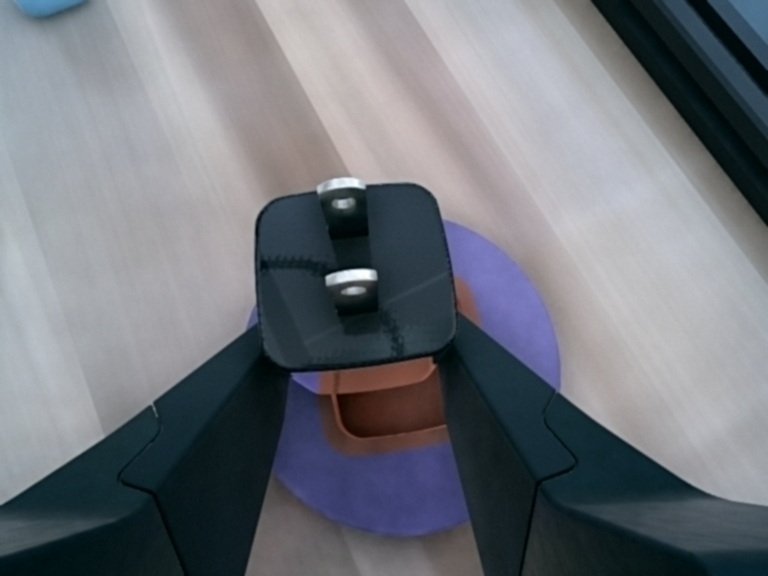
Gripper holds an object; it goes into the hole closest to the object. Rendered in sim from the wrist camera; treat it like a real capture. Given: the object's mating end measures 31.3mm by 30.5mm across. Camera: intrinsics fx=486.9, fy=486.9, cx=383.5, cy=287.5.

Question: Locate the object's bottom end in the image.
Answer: (363, 324)
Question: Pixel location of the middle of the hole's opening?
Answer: (400, 359)
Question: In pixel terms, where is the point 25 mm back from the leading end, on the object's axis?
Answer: (357, 294)
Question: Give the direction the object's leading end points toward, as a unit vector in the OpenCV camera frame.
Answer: [0.00, 0.29, 0.96]
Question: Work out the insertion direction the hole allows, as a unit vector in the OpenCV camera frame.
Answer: [0.00, 0.27, 0.96]
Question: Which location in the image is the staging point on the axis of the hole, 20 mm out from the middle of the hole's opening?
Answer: (404, 346)
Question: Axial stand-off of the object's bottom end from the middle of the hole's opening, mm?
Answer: Hard to tell from nearly end-on: roughly 0 to 12 mm. A look from the side would help.
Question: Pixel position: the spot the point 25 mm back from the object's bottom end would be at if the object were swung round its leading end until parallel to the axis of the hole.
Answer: (358, 297)
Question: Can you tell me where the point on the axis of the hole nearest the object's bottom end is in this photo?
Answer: (401, 356)
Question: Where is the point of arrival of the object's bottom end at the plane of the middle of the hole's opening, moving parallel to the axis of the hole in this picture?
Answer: (364, 328)
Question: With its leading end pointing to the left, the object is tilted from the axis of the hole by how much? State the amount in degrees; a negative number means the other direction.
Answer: -0.2
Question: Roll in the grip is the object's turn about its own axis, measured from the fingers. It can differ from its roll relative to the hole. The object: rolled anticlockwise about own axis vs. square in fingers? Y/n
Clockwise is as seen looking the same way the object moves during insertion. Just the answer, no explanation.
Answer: yes
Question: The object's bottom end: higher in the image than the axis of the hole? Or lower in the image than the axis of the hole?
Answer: higher
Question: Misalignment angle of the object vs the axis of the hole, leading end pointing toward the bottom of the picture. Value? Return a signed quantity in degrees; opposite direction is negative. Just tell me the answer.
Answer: 1.4
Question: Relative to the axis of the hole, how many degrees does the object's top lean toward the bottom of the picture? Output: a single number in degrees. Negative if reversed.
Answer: -1.4
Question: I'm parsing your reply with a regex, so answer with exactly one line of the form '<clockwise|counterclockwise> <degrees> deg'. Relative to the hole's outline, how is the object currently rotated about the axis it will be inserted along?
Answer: clockwise 2.5 deg
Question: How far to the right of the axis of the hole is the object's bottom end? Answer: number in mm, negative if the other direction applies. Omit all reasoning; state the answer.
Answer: -8.7
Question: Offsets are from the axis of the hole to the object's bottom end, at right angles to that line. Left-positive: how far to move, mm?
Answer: -8.7 mm
